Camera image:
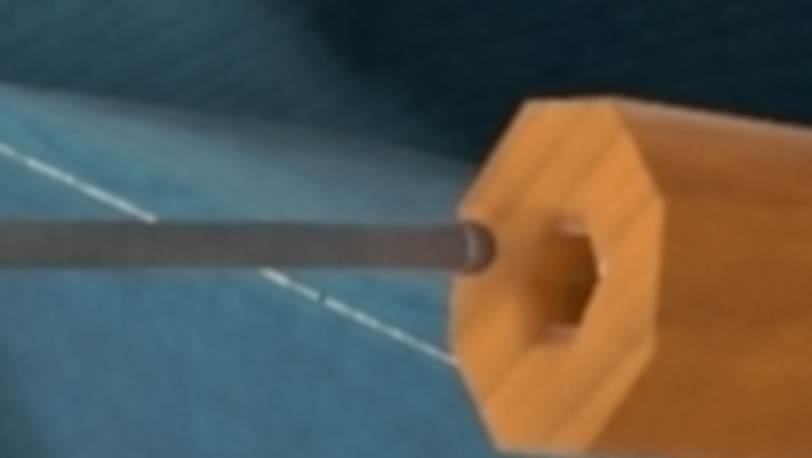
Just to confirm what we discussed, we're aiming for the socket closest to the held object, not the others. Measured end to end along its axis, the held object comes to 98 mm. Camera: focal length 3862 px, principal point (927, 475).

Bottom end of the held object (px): (492, 248)
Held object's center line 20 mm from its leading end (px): (215, 245)
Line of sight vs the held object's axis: 55°
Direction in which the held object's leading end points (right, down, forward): [0.75, -0.03, 0.66]
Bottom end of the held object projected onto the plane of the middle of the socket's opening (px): (504, 249)

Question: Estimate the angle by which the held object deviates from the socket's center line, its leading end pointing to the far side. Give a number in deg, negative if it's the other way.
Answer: +1

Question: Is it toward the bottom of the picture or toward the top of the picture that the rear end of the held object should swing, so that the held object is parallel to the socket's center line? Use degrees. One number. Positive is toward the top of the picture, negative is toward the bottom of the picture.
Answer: +6

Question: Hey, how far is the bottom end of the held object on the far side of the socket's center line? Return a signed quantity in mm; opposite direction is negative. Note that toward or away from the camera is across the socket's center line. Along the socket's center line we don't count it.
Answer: +5

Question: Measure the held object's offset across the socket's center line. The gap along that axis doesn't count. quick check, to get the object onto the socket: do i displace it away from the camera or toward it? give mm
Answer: toward the camera, 5 mm
